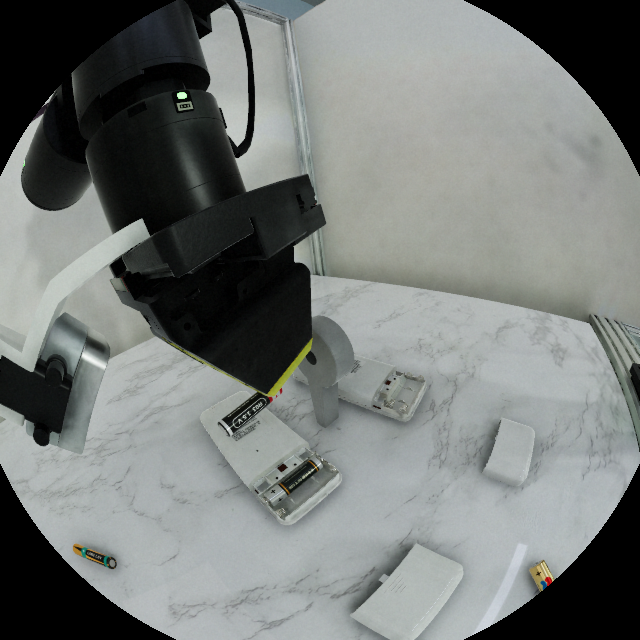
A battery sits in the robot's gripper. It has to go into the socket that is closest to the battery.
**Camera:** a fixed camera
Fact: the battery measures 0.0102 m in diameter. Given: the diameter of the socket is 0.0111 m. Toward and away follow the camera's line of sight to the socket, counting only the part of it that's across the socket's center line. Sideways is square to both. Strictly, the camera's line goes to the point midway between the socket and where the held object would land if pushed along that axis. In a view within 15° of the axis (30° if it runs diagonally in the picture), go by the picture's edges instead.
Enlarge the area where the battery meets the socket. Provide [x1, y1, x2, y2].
[200, 330, 320, 450]
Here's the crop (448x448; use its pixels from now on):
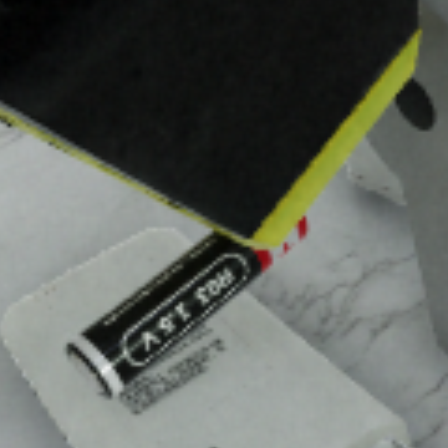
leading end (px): (291, 208)
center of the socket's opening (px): (413, 103)
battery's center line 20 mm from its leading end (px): (205, 278)
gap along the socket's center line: 28 mm
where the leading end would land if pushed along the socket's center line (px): (416, 129)
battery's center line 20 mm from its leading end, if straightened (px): (192, 269)
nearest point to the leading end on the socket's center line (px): (285, 181)

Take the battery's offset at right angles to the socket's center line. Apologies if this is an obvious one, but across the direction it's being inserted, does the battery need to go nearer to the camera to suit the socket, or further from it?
nearer

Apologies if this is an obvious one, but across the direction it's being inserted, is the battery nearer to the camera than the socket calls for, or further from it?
further

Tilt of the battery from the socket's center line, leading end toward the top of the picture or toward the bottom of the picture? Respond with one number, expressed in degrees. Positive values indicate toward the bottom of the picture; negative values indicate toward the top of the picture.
-6

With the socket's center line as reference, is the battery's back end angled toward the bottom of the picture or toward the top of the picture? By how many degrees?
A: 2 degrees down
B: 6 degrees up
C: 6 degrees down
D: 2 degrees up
C

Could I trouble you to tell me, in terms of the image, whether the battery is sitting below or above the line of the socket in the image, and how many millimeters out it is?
Below, 4 mm

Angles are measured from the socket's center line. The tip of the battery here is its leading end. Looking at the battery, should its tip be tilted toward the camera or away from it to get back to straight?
toward

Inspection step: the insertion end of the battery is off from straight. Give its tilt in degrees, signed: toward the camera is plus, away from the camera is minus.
-8°
